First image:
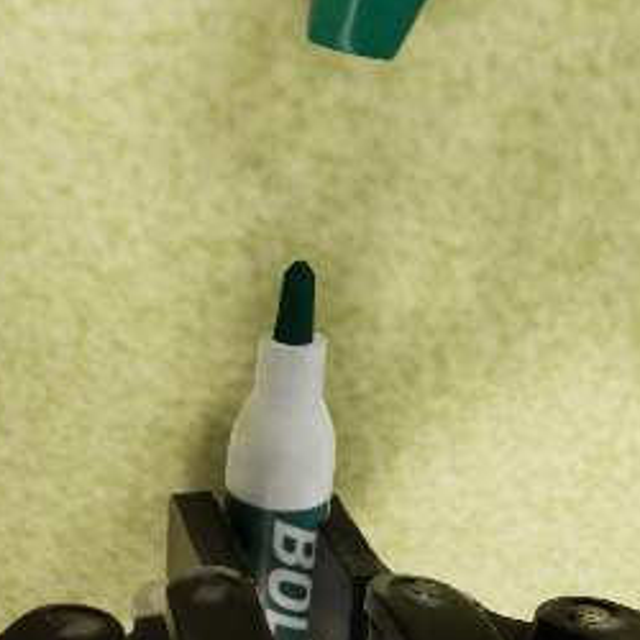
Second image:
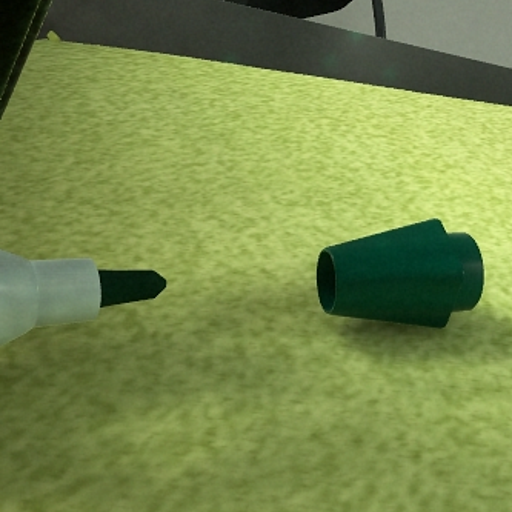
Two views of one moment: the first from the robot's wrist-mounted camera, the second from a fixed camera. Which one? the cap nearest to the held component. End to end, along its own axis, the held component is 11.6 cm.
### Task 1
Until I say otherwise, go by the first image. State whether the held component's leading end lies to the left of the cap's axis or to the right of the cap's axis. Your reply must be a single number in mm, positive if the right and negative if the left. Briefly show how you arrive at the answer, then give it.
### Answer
Leading end at (301, 261), cap at (349, 49)
Gap along the axis ≈ 28.5 mm
Pushed straight in, it lands at (365, 54)
Its miss has a component of 16.9 px to the right
Scale that way ≈ 7.59 px/mm
Offset = 16.9 / 7.59 = 2.2 mm
Final answer: 2.2
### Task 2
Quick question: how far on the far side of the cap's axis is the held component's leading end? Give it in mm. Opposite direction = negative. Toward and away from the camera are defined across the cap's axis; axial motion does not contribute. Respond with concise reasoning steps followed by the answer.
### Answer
The first image: leading end at (301, 261), cap at (349, 49)
The second image: leading end at (165, 283), cap at (326, 281)
Let g be the gap along the axis, d the offset away from the first image's camera, and s the offset to the right in the first image
s ≈ 2.2 mm
In the first image it looks 28.6 mm out along the axis: 1.0 g - 0.08 d = 28.6
In the second image it looks -1.5 mm across the axis (down is positive): 0.99 d + 0.17 s = -1.5
Solving: g = 28.4 mm, d = -1.9 mm
Final answer: -1.9
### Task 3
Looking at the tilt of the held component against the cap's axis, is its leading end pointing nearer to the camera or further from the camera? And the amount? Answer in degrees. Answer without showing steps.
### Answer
Further, 1°
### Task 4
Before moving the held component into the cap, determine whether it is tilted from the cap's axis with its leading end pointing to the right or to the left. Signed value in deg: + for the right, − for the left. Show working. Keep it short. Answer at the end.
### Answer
Leading end at (301, 261)
50 mm back along its center line: (271, 548)
If it were straight, that would be at (215, 534)
The difference has a component of 57.4 px to the right
At about 5.83 px/mm, that's 57.4 / 5.83 = 9.8 mm
Its tail end leans asin(9.8 / 50) = 11° that way, so its leading end points to the left
Final answer: -11
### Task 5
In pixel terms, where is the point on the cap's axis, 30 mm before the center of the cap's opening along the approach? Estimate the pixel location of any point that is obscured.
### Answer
(284, 263)
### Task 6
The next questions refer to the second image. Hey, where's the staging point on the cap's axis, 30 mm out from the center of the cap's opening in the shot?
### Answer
(154, 293)
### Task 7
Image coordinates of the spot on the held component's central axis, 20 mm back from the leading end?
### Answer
(37, 293)
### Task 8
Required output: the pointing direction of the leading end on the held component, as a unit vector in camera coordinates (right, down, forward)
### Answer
[0.78, -0.04, 0.62]
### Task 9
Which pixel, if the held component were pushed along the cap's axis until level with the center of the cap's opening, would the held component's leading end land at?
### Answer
(330, 272)
